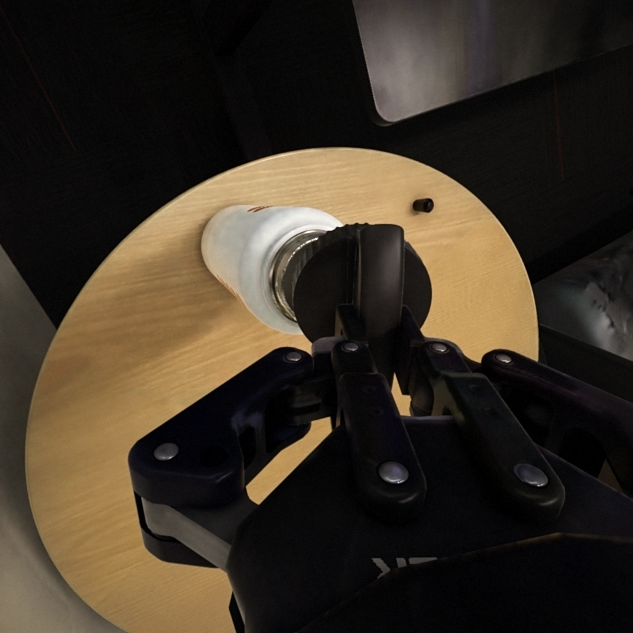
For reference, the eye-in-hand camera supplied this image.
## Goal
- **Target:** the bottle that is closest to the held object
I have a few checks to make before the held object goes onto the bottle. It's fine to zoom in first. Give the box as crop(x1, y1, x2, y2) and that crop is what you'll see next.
crop(200, 100, 540, 440)
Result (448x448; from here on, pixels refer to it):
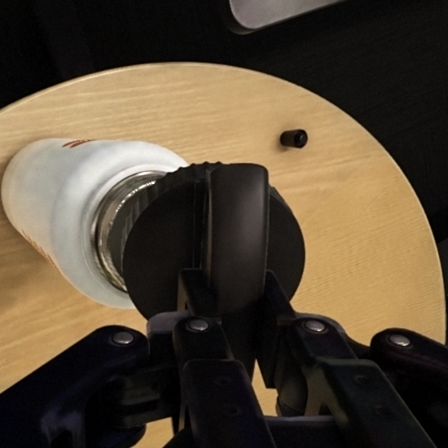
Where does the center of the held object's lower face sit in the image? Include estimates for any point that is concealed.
[207, 245]
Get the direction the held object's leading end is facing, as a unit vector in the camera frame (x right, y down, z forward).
[-0.03, -0.45, 0.89]
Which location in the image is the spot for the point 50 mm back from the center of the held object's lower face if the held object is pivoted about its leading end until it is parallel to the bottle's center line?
[282, 274]
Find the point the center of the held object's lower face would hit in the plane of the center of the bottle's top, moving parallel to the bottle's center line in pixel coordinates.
[164, 229]
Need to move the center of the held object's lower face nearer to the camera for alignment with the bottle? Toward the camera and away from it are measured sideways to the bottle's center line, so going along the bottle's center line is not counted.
no
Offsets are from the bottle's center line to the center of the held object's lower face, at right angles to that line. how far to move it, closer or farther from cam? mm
farther, 2 mm
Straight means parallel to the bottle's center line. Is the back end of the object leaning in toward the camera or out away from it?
toward
